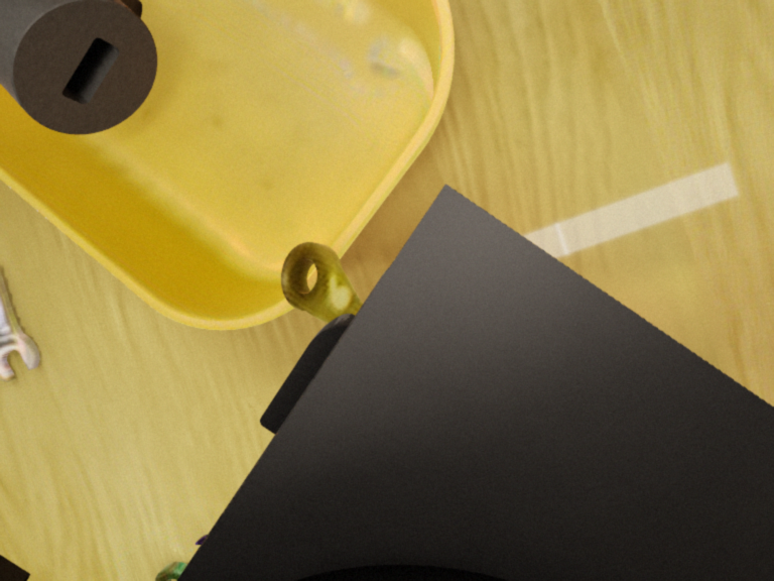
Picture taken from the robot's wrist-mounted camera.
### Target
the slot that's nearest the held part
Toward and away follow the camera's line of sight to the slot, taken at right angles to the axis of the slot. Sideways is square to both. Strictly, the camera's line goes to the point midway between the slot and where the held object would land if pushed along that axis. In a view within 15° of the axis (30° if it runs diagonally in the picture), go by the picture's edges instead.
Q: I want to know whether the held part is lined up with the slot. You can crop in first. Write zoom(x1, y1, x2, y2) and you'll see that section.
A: zoom(10, 0, 490, 480)
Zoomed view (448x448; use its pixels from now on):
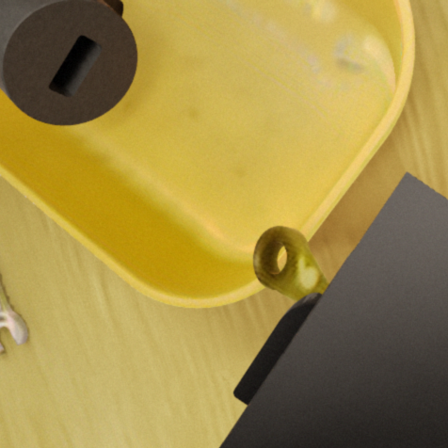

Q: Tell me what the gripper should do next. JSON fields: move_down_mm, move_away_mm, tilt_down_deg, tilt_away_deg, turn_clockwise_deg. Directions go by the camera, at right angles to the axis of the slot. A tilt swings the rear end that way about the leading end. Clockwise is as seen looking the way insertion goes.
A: {"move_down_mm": 3.4, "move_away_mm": -0.4, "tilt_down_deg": 0, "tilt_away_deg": 14, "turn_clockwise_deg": 9}

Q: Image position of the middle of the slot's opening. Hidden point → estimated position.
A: (76, 67)

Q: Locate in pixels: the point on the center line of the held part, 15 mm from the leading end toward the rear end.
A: (287, 264)

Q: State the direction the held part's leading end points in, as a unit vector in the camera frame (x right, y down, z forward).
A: [-0.64, -0.57, 0.52]

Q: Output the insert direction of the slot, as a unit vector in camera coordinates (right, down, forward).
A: [-0.70, -0.65, 0.30]

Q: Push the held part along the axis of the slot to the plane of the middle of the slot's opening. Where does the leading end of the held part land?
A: (82, 62)

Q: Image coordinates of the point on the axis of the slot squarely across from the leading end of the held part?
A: (256, 247)
